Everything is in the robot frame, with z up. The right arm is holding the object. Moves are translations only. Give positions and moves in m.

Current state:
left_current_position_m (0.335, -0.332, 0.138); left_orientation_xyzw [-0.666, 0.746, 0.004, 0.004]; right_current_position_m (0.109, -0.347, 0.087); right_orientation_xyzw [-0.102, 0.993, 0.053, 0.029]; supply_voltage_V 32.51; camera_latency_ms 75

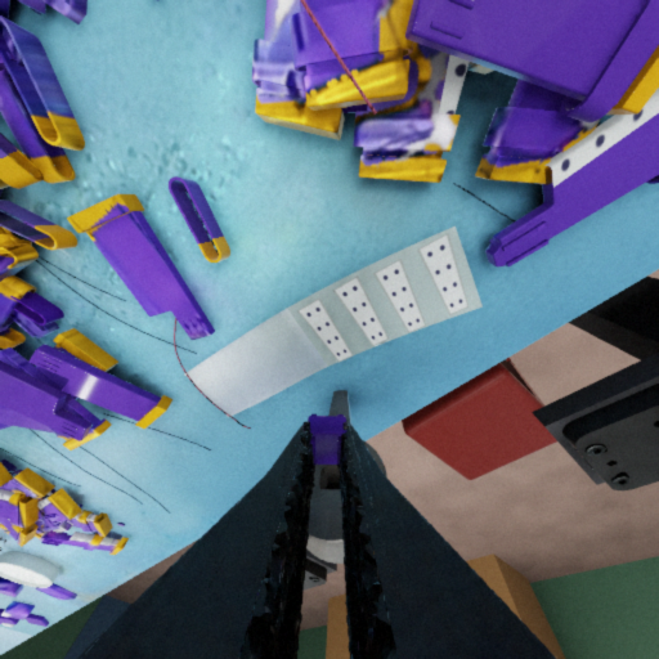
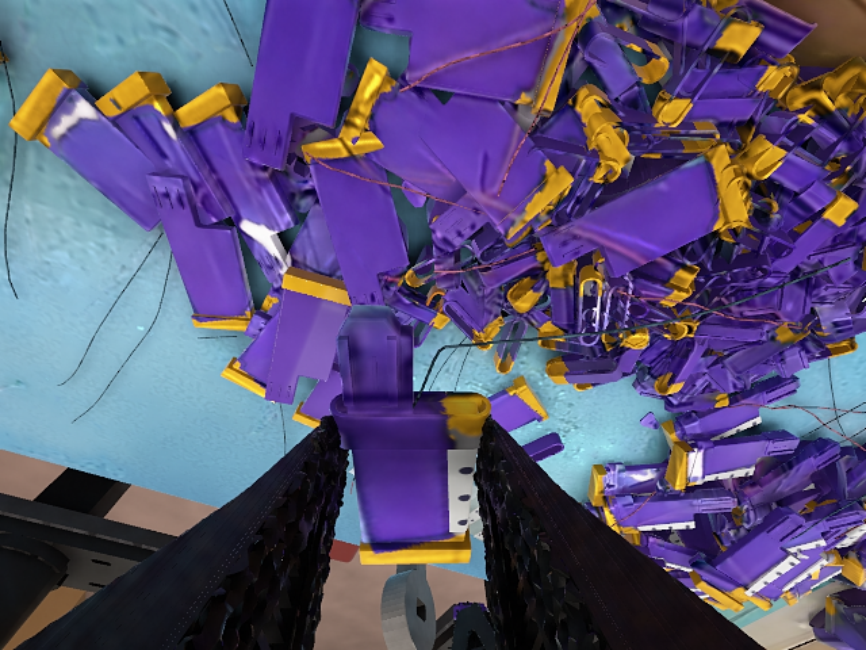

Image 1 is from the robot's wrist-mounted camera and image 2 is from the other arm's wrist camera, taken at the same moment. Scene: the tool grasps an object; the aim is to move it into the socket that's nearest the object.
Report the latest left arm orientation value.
[-0.666, 0.746, 0.004, 0.004]
